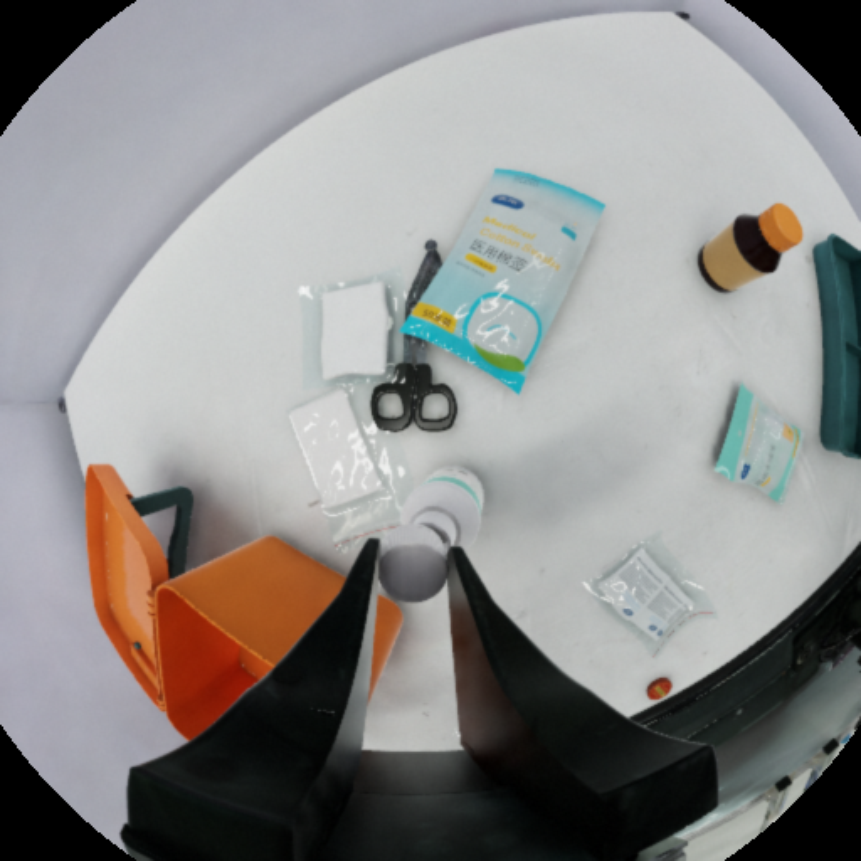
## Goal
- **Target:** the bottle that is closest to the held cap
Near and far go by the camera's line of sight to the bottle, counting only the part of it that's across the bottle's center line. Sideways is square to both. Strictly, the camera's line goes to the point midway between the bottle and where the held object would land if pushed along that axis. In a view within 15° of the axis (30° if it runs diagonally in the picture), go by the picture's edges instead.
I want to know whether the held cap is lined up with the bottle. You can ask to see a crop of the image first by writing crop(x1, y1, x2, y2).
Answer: crop(320, 470, 490, 640)
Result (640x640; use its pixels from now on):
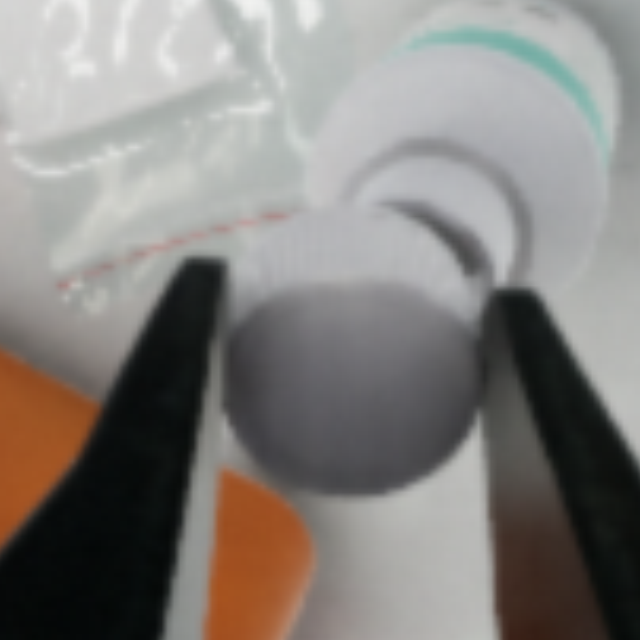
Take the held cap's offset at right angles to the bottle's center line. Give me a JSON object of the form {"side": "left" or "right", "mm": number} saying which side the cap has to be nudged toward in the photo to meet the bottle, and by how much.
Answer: {"side": "right", "mm": 4}
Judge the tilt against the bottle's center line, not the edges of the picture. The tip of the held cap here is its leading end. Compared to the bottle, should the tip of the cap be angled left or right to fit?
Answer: Right.
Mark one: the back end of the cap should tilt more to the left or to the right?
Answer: left
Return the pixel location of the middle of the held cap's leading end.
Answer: (348, 315)
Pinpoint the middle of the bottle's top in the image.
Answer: (406, 283)
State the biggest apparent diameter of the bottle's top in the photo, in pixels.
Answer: 181 px
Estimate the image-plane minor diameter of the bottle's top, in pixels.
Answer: 160 px
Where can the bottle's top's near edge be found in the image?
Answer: (448, 210)
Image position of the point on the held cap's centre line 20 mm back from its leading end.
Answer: (352, 392)
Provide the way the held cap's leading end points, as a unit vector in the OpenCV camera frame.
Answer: [-0.07, -0.07, 1.00]
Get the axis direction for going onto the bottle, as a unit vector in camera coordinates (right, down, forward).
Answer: [0.18, -0.07, 0.98]
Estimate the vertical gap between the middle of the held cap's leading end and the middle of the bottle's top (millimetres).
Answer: 15 mm
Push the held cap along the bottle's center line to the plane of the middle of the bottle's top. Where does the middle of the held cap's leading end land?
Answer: (376, 269)
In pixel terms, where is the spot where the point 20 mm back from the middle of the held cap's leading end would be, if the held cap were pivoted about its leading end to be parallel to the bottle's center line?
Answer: (302, 388)
